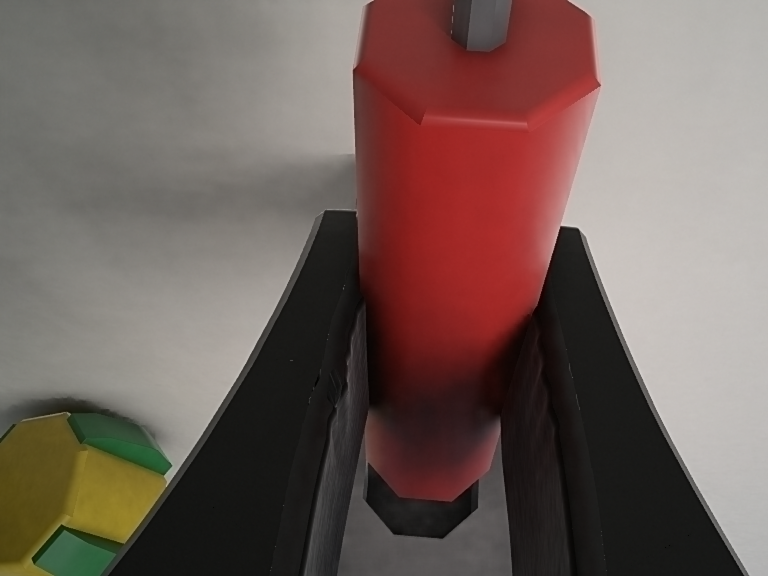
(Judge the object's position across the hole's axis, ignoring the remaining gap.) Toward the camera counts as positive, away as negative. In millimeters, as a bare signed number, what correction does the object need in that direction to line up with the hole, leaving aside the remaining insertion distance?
-3.0
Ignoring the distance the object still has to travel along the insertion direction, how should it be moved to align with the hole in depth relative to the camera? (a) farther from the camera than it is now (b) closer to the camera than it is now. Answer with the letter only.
a
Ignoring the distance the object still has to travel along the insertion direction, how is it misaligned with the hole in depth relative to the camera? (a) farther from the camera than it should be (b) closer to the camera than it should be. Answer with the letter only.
b
